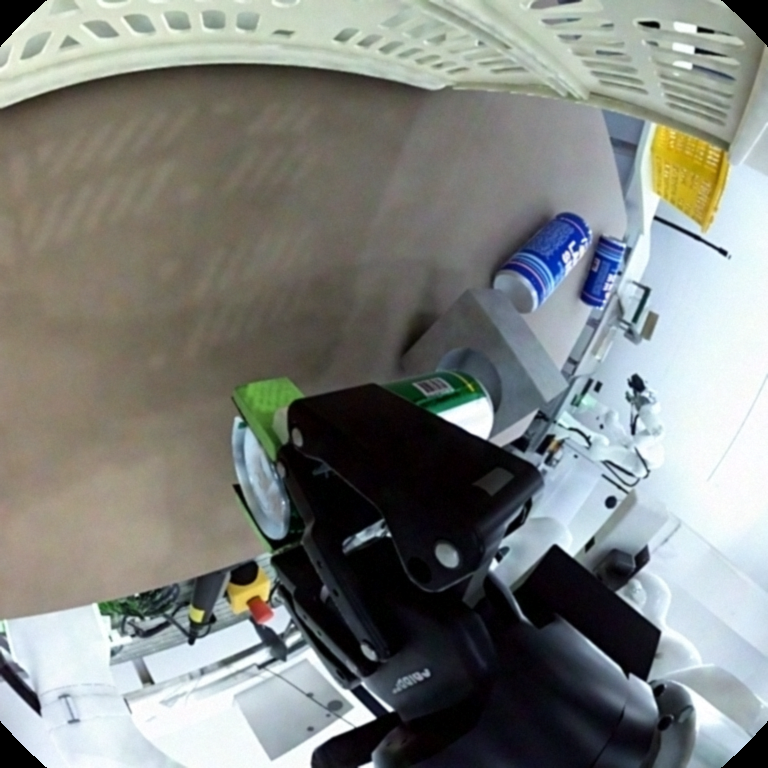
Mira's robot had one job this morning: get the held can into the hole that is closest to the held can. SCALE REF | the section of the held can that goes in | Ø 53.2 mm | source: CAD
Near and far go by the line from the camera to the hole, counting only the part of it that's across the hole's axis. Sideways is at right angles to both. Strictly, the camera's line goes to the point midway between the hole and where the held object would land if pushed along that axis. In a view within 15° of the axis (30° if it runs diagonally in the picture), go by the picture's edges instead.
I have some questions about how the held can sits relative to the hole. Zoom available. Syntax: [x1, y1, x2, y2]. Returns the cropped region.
[250, 160, 680, 590]
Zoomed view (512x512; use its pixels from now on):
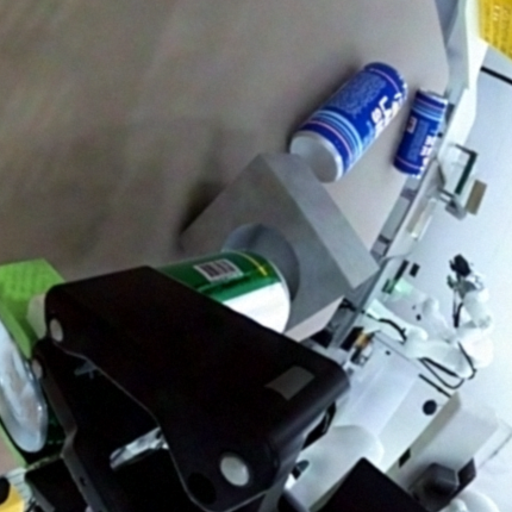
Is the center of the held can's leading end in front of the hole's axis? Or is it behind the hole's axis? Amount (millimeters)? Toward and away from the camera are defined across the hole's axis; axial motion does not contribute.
in front, 11.9 mm
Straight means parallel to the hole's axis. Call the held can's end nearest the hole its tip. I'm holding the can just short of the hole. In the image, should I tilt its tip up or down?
Up
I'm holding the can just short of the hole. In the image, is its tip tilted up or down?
Down
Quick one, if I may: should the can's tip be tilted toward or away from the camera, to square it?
Away
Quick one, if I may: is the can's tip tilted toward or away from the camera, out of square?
Toward
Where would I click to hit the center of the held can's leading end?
x=251, y=297
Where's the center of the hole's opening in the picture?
x=257, y=270
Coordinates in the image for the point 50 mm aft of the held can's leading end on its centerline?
x=183, y=321
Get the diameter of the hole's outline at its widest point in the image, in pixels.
95 px
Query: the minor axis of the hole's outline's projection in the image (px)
77 px
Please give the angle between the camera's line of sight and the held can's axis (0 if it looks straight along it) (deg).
39.4°
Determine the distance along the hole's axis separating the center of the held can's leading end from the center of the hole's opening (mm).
31.8 mm
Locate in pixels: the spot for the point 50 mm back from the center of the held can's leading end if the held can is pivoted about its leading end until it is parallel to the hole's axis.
x=188, y=327
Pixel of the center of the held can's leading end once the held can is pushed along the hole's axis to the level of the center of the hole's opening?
x=281, y=283
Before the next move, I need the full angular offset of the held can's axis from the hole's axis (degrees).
4.2°
